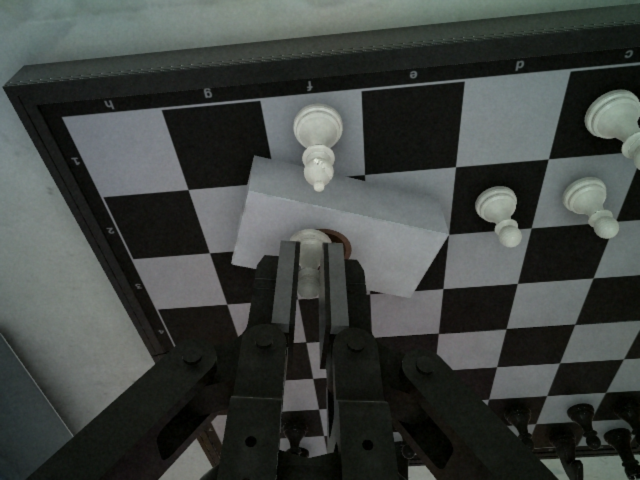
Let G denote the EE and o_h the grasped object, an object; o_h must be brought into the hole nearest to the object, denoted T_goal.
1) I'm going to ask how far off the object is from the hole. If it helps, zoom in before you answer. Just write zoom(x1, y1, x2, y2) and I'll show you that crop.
zoom(230, 170, 380, 320)
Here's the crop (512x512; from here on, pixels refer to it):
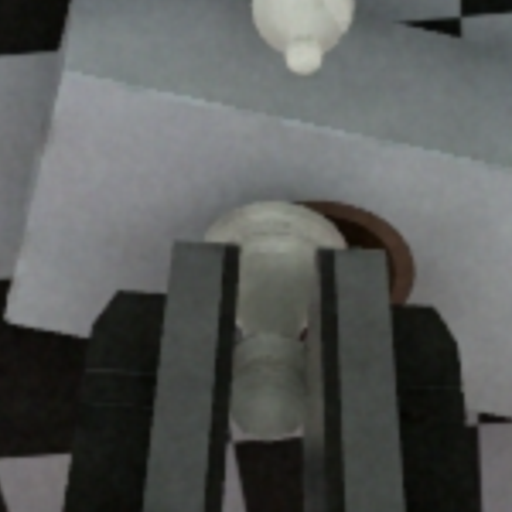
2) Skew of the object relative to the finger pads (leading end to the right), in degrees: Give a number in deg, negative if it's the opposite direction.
1
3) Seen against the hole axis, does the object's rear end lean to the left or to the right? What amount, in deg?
Left, 1°
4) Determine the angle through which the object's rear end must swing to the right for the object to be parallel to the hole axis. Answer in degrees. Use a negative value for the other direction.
1
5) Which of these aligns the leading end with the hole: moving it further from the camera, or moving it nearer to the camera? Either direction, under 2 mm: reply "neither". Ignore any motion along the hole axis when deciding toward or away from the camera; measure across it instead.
Further
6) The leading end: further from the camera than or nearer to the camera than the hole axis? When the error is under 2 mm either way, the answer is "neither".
Nearer
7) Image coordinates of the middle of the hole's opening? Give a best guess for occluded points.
[315, 275]
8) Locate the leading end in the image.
[274, 253]
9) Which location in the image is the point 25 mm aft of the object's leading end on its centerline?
[268, 424]
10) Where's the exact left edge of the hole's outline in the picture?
[235, 276]
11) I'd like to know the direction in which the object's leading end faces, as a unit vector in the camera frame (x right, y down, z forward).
[0.01, -0.67, 0.75]
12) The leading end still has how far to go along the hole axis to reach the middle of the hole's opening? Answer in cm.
0.25 cm
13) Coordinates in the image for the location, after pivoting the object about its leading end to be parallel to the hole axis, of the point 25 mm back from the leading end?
[273, 425]
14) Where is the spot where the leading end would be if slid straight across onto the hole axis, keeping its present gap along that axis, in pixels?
[316, 290]
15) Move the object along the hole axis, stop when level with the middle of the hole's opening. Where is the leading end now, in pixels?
[274, 238]
